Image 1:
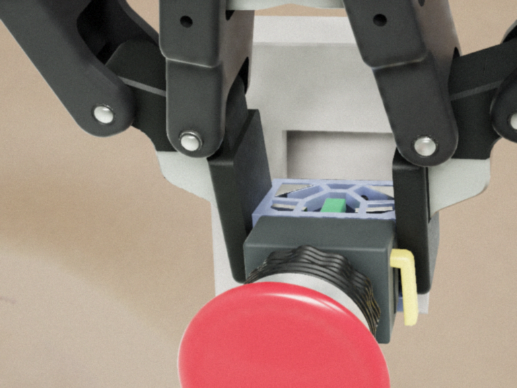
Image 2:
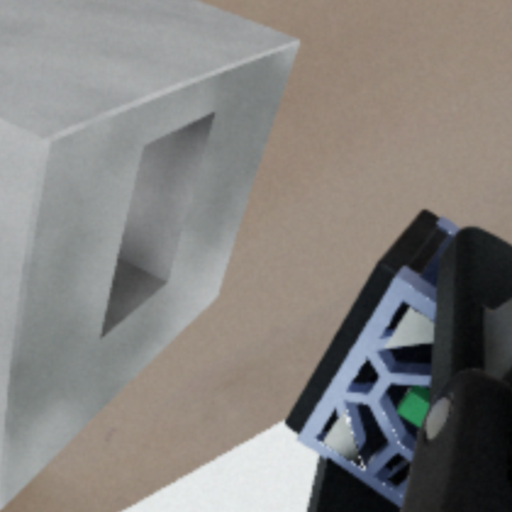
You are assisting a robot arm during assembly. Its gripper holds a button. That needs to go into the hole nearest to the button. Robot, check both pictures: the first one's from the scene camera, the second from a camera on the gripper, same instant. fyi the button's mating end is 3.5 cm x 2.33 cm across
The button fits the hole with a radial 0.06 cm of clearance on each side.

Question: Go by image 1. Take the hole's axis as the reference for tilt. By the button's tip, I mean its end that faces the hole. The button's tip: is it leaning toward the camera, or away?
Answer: away
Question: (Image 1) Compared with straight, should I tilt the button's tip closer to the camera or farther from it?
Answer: Closer to the camera.
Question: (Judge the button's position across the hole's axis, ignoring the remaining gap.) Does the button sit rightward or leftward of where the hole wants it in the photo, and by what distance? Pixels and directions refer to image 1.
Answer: Rightward, 2 mm
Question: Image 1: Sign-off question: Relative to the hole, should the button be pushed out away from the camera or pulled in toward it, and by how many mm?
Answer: Out away from the camera, 4 mm
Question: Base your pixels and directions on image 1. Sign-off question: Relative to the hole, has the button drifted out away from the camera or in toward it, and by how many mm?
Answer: In toward the camera, 4 mm
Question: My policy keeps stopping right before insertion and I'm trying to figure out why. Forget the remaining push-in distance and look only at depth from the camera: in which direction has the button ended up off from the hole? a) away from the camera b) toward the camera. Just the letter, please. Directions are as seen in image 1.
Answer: b
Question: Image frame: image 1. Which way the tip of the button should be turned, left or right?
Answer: It should be turned to the left.
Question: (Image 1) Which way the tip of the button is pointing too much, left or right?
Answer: It points too much to the right.
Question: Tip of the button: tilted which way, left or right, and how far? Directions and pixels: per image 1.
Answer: 7° to the right
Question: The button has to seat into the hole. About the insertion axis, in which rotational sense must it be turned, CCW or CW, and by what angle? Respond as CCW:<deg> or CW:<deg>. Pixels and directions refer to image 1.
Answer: CW:4
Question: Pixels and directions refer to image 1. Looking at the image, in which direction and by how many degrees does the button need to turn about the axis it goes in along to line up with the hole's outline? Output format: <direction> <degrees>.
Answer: clockwise 4
